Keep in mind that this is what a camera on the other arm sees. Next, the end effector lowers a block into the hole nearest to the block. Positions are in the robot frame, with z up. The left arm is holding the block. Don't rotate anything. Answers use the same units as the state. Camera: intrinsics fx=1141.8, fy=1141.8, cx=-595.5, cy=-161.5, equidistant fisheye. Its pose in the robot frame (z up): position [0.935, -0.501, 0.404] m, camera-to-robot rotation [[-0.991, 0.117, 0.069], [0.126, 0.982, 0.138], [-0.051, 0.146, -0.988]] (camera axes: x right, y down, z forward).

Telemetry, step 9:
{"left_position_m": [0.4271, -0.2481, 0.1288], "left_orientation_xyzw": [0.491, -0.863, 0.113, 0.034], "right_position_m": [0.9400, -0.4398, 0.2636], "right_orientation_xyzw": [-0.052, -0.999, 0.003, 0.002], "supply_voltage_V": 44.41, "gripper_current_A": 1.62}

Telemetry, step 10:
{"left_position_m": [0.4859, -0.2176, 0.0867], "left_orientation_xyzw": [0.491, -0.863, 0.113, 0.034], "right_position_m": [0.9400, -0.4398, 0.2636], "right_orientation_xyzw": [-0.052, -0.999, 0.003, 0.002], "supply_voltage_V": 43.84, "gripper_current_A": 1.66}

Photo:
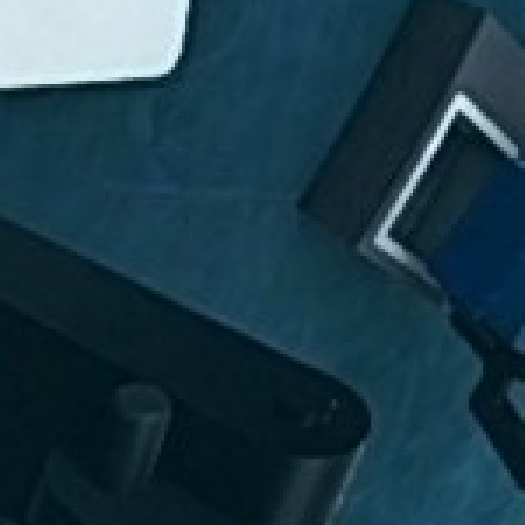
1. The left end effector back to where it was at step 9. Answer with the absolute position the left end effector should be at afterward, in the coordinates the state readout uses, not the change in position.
[0.4271, -0.2481, 0.1288]
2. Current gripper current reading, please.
1.66 A
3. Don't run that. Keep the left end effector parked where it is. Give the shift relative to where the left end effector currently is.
[0.0000, 0.0000, 0.0000]
